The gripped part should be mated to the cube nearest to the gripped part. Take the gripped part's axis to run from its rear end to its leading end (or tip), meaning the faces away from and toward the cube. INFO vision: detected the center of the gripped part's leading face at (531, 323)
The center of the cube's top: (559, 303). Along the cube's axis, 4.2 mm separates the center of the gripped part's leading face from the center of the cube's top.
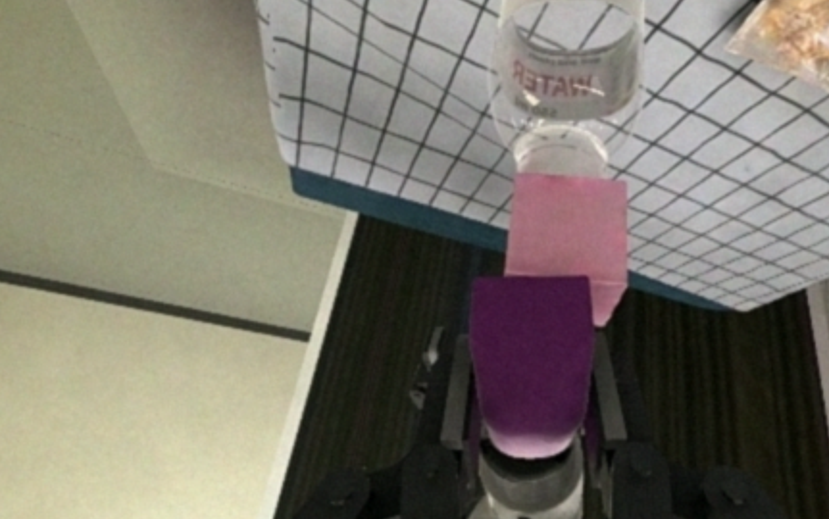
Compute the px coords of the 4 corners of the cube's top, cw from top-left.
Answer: (502, 273), (628, 285), (606, 328), (505, 317)
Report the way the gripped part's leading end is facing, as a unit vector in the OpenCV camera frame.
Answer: [0.00, -0.88, 0.48]
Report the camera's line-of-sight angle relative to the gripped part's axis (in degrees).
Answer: 67
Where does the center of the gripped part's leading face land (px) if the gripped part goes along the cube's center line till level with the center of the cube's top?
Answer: (532, 310)
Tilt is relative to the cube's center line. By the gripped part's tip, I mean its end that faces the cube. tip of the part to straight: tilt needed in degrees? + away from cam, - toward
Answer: -4°
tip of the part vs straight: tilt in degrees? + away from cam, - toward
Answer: +4°
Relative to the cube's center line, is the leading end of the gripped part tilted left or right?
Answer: left
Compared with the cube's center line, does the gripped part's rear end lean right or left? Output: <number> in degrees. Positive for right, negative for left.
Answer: +7
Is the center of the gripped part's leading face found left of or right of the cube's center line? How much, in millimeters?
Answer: 8 mm left
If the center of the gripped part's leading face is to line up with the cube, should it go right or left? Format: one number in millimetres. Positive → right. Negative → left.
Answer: +8
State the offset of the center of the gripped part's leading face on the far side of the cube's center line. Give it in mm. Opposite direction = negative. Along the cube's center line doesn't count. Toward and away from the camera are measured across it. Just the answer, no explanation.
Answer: +8
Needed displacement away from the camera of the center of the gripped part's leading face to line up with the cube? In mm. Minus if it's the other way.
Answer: -8
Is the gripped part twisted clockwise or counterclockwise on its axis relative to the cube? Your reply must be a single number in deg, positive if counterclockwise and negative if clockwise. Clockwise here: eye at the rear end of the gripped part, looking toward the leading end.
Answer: +1
